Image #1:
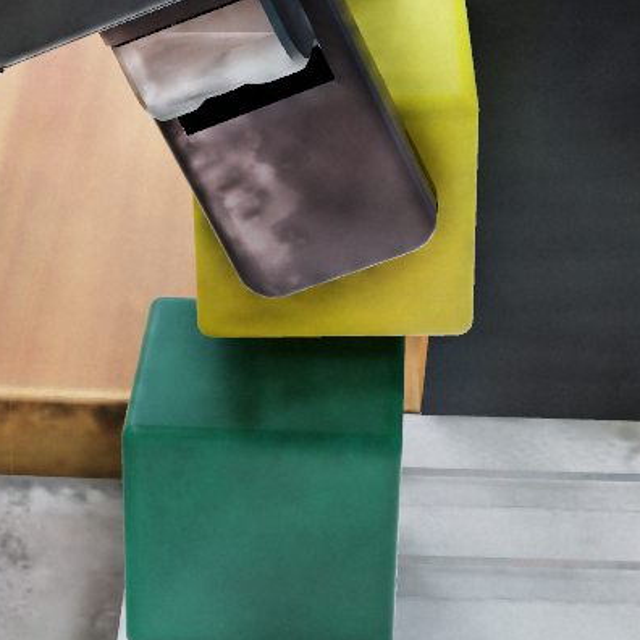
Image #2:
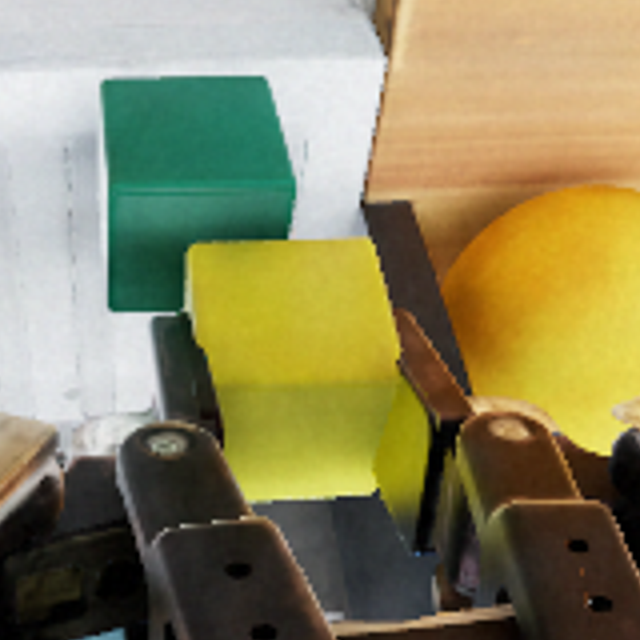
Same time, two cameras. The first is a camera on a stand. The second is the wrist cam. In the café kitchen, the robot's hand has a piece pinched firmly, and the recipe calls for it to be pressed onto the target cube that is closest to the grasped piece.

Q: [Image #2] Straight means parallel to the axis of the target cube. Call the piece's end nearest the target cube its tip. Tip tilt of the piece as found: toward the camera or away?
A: As found, the tip is tilted 4° away from the camera.
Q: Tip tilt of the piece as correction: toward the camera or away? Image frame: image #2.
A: As correction, the tip should be tilted 4° toward the camera.
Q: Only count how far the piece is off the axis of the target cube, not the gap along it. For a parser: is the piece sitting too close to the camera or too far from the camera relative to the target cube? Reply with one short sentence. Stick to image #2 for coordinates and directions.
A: It is too far from the camera.
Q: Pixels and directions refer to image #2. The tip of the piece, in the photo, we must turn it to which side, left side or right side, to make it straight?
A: left
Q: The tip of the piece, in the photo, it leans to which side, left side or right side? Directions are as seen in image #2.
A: right
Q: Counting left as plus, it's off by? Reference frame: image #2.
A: -10 mm
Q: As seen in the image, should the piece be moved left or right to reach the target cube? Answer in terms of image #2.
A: Left
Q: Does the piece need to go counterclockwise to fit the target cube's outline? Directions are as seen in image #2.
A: No
